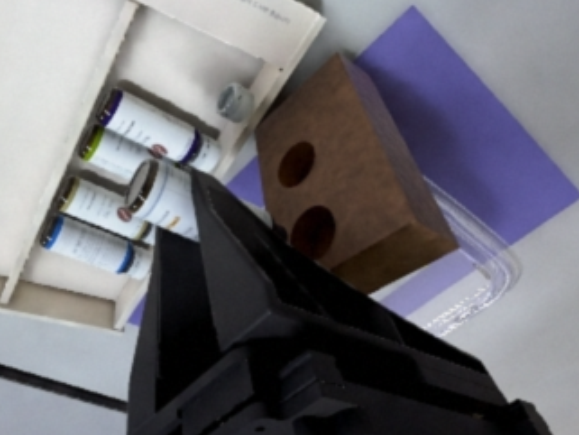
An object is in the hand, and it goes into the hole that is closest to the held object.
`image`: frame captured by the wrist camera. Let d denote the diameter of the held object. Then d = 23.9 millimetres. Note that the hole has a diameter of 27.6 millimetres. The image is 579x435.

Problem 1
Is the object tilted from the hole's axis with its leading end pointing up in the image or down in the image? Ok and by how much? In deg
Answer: up, 1.0°
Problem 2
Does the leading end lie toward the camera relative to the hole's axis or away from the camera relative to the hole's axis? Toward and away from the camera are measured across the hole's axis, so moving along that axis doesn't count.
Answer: away
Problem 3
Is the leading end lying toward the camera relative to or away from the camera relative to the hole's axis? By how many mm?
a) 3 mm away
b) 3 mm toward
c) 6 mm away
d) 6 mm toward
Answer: a
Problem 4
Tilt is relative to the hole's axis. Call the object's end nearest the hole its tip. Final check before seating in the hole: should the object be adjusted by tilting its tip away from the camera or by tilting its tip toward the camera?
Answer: It should be adjusted by tilting its tip 2.9° away from the camera.
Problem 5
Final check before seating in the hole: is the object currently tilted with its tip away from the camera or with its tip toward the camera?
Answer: It is tilted with its tip 2.9° toward the camera.
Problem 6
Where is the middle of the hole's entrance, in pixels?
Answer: (311, 233)
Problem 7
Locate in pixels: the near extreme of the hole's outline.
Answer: (332, 242)
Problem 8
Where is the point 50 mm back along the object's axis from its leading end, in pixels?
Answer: (179, 202)
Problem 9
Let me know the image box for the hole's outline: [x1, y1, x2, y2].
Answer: [290, 205, 335, 263]
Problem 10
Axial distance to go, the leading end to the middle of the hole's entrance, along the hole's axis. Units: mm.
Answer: 14 mm
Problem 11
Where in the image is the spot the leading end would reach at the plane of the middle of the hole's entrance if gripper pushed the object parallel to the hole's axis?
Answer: (297, 254)
